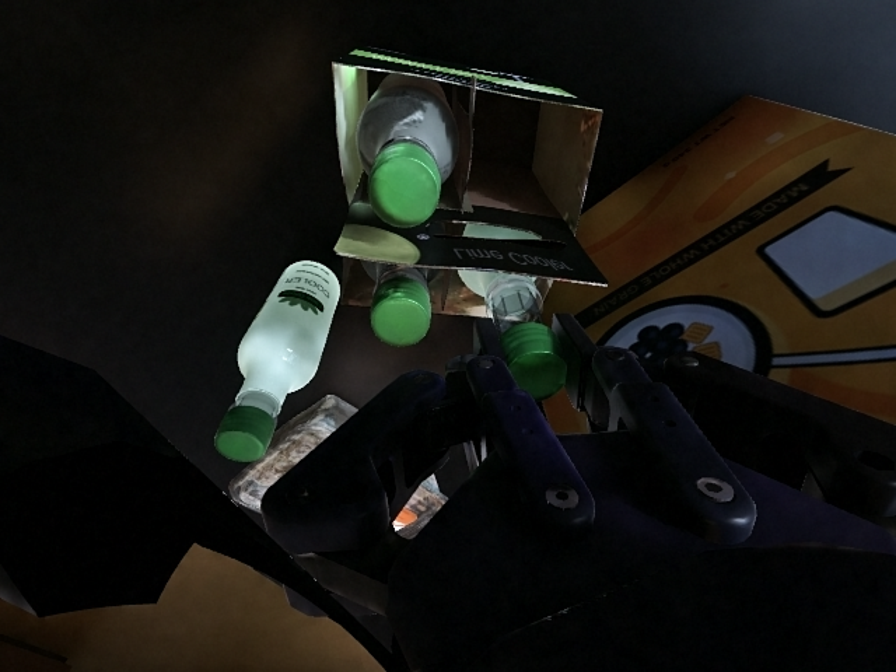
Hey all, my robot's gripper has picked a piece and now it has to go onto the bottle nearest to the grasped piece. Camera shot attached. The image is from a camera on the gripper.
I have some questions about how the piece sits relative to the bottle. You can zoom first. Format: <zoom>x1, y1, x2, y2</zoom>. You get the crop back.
<zoom>450, 240, 590, 380</zoom>
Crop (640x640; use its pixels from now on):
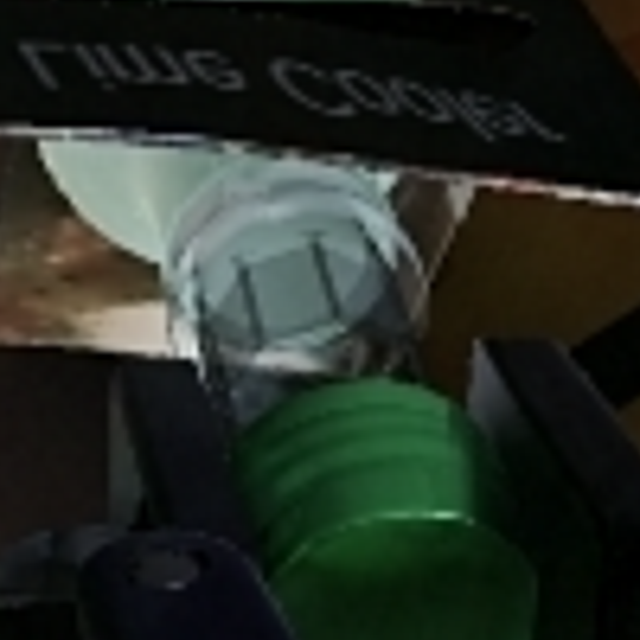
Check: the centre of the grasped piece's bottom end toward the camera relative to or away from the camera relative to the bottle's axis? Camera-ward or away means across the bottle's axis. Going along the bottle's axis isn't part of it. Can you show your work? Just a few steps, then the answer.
Leading end at [346, 498], bottle at [324, 407]
Gap along the axis ≈ 18.2 mm
Pushed straight on, it lands at [311, 377]
Its miss has a component of 31.9 px toward the camera
Scale that way ≈ 8.8 px/mm
Offset = 31.9 / 8.8 = 3.6 mm
So: toward
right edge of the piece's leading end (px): [497, 454]
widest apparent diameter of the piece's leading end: 304 px
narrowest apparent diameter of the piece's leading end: 232 px
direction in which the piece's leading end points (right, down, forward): [-0.06, -0.60, 0.80]
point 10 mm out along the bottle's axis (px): [343, 471]
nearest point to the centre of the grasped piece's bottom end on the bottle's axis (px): [360, 528]
